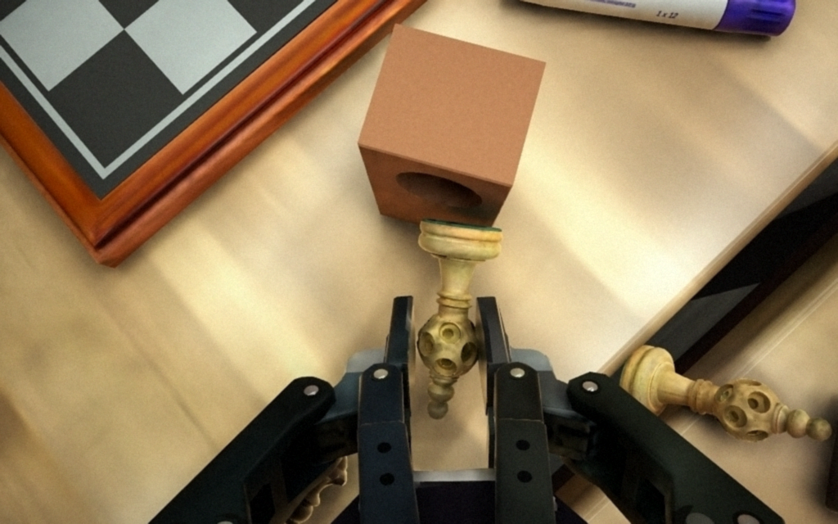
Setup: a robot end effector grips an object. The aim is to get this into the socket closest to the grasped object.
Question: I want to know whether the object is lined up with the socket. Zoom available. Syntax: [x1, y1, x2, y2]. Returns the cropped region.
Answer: [250, 94, 680, 524]
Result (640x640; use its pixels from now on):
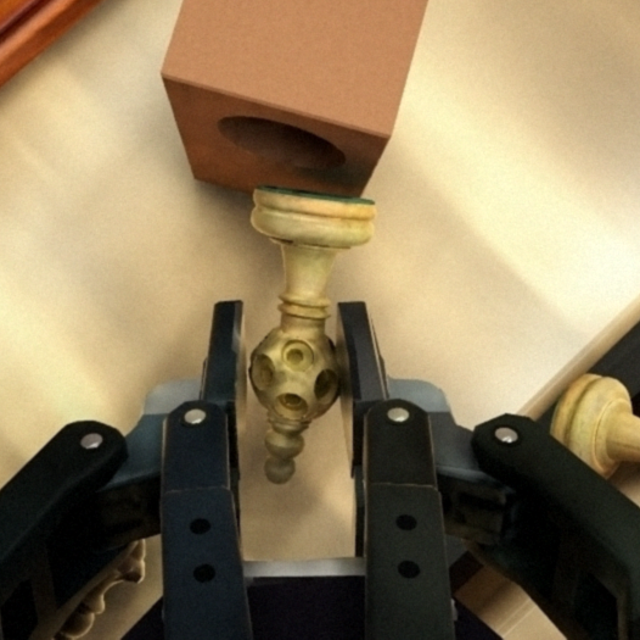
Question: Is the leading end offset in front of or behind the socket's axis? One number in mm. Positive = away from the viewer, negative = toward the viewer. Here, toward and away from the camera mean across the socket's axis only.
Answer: 12
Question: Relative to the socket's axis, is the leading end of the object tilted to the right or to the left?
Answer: Left
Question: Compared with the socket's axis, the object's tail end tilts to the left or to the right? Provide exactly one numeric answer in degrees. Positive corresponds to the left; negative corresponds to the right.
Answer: -9
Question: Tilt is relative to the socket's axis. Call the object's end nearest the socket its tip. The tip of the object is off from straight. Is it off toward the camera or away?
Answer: toward
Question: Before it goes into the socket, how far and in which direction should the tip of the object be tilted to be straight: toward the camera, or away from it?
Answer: 14° away from the camera
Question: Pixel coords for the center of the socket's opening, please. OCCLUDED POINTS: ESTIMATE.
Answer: (280, 143)
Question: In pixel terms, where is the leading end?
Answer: (315, 192)
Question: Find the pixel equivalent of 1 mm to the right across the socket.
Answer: 4.7
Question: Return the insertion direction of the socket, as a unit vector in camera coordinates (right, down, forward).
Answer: [0.28, -0.95, 0.15]
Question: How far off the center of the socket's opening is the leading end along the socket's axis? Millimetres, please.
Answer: 5 mm
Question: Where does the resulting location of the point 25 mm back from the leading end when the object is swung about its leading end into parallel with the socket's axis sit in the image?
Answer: (285, 298)
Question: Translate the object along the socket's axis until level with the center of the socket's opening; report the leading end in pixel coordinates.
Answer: (322, 170)
